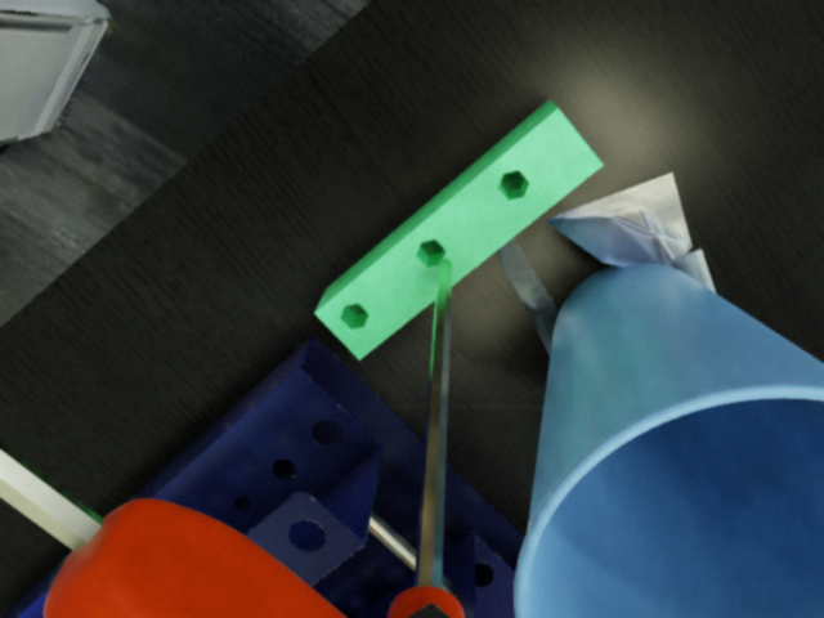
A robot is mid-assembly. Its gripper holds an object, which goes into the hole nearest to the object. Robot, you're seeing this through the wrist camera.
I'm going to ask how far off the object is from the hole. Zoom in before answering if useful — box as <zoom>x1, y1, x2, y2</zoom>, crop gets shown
<zoom>380, 180, 510, 310</zoom>
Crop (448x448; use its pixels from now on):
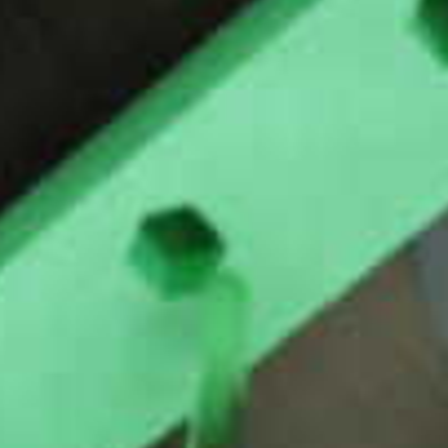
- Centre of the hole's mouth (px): (176, 251)
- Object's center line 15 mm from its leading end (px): (215, 353)
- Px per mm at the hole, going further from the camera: 10.7
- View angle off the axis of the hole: 17°
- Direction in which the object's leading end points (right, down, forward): [0.09, -0.42, 0.90]
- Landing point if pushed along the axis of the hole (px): (226, 277)
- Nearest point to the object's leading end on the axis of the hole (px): (175, 261)
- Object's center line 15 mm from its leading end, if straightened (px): (221, 340)
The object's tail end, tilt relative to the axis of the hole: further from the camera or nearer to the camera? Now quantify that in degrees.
5° further
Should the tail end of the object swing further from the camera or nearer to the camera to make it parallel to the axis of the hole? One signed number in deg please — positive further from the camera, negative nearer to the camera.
-5
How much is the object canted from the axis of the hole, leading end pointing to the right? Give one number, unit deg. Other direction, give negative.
1
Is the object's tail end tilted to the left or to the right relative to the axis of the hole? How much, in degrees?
1° left
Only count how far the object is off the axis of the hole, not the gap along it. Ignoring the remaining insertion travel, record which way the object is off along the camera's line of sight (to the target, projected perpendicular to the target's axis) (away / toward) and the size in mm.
Away, 1.8 mm
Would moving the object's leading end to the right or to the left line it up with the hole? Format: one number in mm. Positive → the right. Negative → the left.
-4.7
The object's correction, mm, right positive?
-4.7 mm
